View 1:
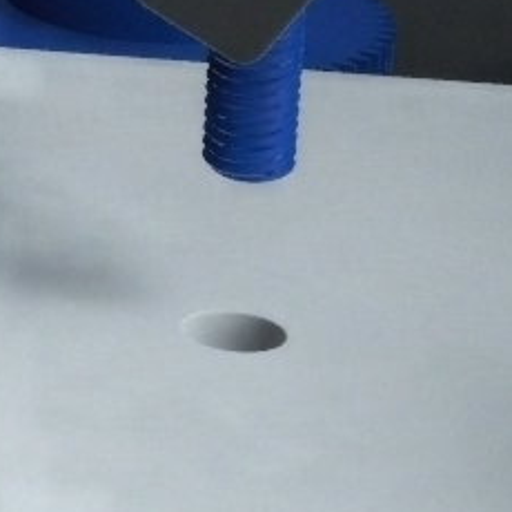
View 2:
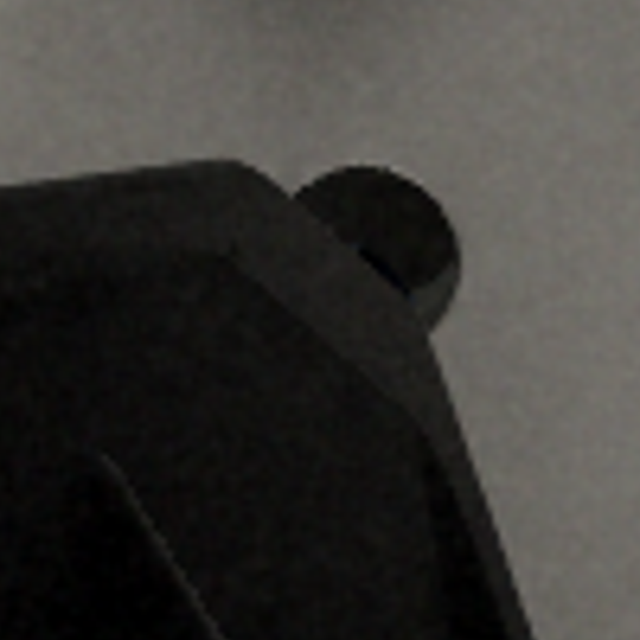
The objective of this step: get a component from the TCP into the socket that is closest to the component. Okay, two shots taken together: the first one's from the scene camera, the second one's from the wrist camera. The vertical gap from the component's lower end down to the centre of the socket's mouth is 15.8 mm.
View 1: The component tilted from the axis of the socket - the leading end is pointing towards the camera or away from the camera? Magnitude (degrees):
10° away
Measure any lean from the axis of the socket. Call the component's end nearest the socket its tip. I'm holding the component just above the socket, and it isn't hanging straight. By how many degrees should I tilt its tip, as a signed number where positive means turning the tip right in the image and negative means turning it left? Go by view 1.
-2°
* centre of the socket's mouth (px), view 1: x=234, y=330
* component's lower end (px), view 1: x=248, y=160
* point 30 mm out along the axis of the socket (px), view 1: x=271, y=3
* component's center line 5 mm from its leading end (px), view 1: x=251, y=109
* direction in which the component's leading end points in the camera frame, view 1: [-0.01, 0.85, 0.53]
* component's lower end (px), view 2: x=330, y=326
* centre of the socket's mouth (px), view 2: x=363, y=261
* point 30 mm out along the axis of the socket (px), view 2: x=312, y=408
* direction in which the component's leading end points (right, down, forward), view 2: [0.23, -0.13, 0.96]
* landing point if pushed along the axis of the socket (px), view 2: x=355, y=255
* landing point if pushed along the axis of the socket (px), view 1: x=229, y=330
